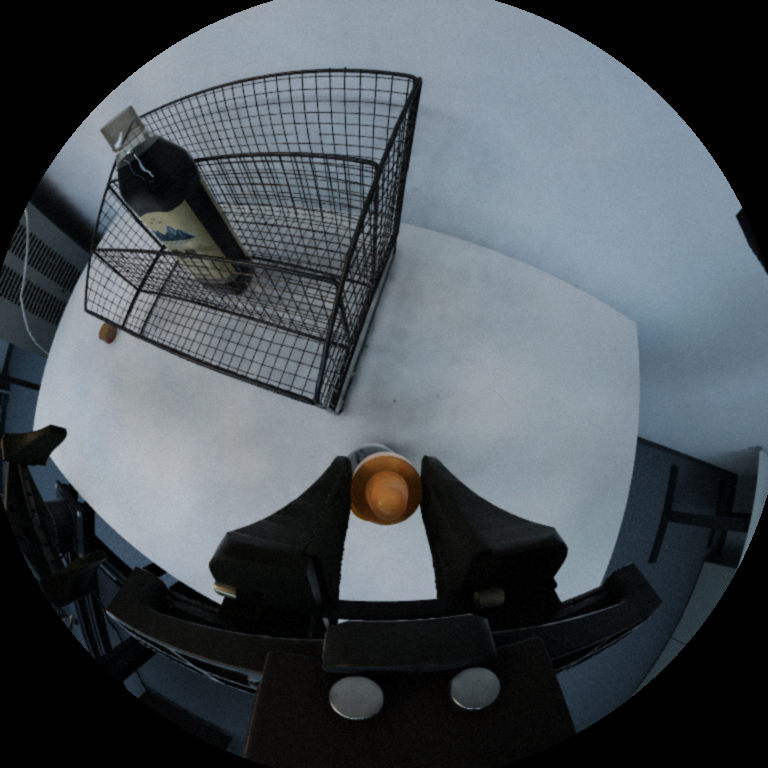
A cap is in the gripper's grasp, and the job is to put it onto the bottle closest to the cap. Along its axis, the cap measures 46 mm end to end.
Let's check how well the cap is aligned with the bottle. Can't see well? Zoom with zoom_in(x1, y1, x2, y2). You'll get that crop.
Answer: zoom_in(320, 400, 490, 570)
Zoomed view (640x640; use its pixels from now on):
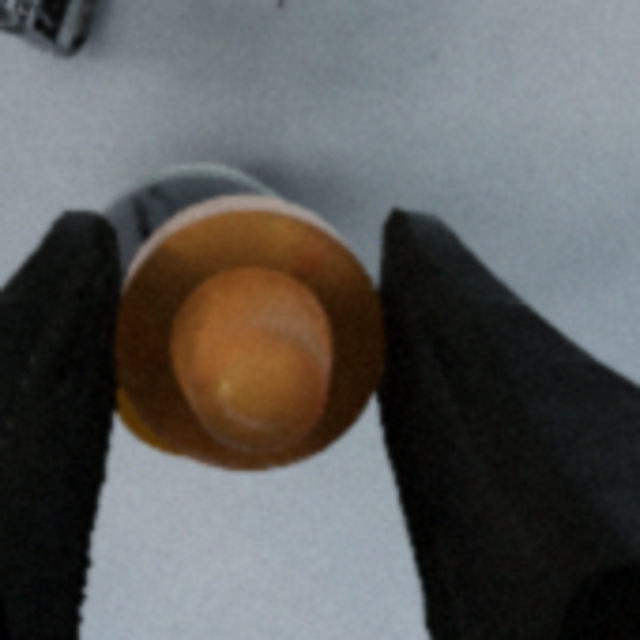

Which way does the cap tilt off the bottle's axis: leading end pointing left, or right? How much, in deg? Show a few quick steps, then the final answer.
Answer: Leading end at [245, 317]
30 mm back along its center line: [254, 363]
If it were straight, that would be at [257, 366]
The difference has a component of 2.9 px left
At about 10.3 px/mm, that's 2.9 / 10.3 = 0.3 mm
Its tail end leans asin(0.3 / 30) = 1° that way, so its leading end points right
Final answer: right, 1°

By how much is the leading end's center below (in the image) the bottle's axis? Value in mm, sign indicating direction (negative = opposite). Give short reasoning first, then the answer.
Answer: Leading end at [245, 317], bottle at [193, 374]
Gap along the axis ≈ 15.8 mm
Pushed straight on, it lands at [241, 299]
Its miss has a component of 75.3 px up in the image
Scale that way ≈ 6.83 px/mm
Offset = 75.3 / 6.83 = 11.0 mm
Final answer: -11.0

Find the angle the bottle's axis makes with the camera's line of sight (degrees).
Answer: 13°

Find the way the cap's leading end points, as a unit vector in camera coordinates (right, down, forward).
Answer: [-0.02, 0.21, 0.98]

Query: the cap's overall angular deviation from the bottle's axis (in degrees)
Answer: 1°
